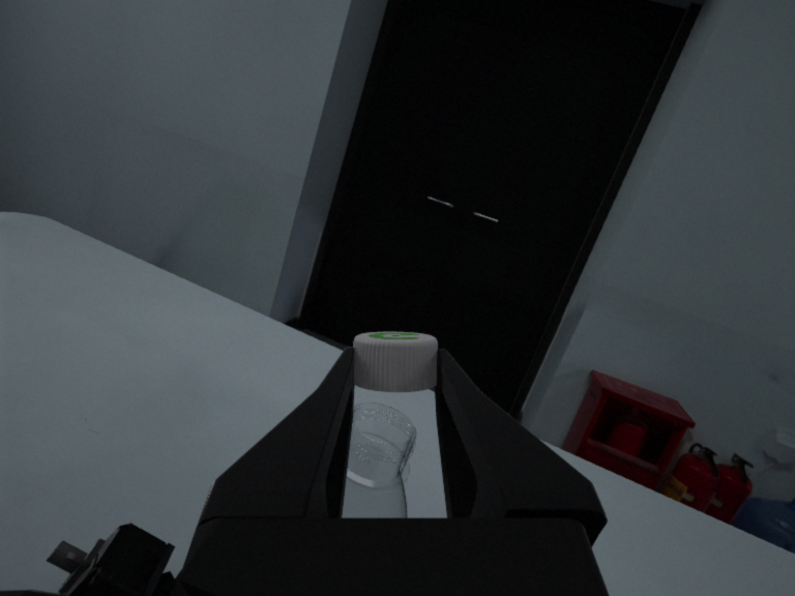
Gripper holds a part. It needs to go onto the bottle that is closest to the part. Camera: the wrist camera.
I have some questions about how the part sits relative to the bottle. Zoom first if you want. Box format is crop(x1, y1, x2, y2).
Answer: crop(310, 310, 470, 470)
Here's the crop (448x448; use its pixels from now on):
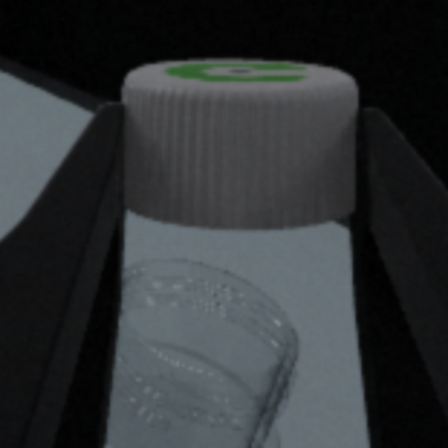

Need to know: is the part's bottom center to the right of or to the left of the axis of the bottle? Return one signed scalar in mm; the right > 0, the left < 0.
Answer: -1.0

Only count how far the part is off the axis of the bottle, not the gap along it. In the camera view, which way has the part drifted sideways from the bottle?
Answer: To the left

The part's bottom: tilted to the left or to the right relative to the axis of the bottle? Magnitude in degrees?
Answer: 18° right

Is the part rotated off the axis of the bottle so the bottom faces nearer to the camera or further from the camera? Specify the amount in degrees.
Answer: 11° nearer

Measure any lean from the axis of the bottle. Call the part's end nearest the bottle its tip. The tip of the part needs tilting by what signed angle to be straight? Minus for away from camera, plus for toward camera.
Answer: -11°
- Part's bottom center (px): (238, 199)
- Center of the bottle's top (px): (205, 314)
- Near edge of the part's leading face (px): (219, 230)
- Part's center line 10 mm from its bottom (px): (240, 124)
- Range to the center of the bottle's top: 16.6 cm
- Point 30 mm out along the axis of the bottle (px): (275, 119)
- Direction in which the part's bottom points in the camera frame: [-0.02, 1.00, 0.03]
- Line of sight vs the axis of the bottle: 59°
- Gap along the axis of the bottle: 17.6 mm
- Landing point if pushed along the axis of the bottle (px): (198, 312)
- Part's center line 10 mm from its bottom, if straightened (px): (262, 133)
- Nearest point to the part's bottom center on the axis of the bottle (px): (245, 202)
